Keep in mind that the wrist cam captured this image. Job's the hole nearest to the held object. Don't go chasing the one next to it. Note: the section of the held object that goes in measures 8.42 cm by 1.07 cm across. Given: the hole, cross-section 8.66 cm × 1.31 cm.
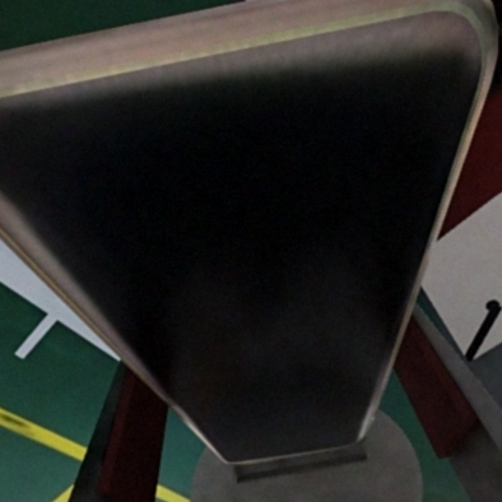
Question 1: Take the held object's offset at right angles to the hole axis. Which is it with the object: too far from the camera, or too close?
Too far from the camera, 2 mm.
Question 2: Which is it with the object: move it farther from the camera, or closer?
Move it closer to the camera, 2 mm.
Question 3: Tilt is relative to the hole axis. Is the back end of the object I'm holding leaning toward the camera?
Yes.
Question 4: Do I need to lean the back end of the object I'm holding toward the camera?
No.
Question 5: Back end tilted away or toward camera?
toward
